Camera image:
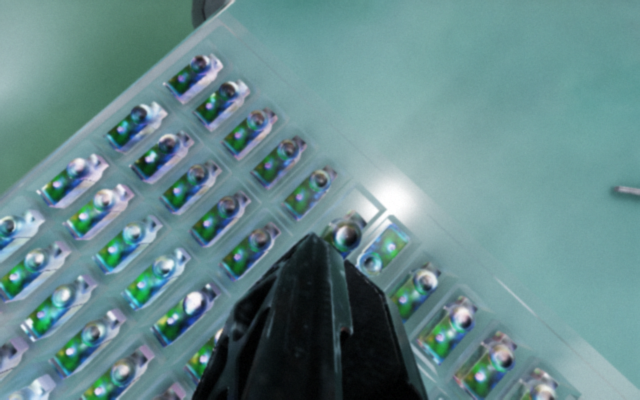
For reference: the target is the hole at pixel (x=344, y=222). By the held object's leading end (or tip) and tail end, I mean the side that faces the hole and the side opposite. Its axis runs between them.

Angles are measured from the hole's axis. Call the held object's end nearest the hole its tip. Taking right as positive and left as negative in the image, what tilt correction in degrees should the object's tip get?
16°
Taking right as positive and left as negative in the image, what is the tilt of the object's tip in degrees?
-16°
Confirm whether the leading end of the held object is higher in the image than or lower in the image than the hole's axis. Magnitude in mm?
10.3 mm lower
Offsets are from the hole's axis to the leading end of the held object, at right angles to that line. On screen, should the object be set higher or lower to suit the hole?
higher
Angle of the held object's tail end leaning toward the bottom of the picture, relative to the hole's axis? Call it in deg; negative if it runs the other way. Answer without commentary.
14
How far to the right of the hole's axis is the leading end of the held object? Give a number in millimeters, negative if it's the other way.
-8.5
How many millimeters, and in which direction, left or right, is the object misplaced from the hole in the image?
8.5 mm, left
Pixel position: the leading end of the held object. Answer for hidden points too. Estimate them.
(329,243)
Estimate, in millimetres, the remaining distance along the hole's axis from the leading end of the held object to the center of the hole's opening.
Can't tell exactly when looking along the axis: roughly 22 to 36 mm. A side view would settle it.
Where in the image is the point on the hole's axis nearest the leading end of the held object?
(349,218)
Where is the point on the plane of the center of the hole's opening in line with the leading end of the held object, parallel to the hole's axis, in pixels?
(327,242)
